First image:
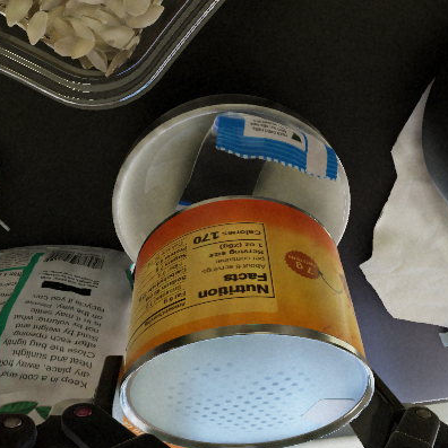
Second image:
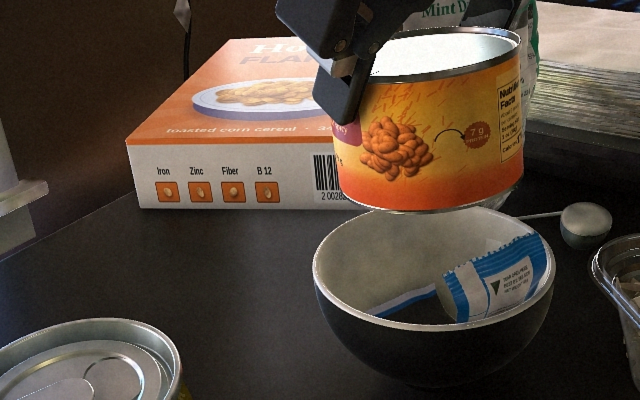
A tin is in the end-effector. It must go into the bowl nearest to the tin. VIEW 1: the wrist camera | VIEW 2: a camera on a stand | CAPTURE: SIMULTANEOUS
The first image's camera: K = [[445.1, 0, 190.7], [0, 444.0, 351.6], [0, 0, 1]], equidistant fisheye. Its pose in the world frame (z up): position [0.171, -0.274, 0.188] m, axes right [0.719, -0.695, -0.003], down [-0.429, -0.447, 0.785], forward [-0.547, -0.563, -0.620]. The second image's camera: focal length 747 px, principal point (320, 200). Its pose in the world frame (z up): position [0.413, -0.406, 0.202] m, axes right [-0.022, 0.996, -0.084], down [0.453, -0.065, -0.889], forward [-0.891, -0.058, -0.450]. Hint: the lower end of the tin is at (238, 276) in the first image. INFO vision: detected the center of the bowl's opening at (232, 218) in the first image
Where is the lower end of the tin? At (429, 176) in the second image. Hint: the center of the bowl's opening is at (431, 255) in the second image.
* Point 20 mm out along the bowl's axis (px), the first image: (235, 243)
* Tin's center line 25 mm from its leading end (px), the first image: (242, 325)
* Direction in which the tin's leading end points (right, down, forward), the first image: [0.01, -0.84, 0.55]
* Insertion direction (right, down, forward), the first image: [0.00, -0.78, 0.62]
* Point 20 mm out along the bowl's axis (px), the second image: (430, 219)
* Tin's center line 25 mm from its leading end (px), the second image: (425, 124)
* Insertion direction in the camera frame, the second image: [0.08, 0.89, 0.45]
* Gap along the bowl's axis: 42.6 mm
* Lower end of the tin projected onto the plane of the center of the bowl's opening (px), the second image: (431, 255)
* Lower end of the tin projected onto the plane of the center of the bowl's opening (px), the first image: (231, 218)

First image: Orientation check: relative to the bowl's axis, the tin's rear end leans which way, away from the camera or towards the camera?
Away
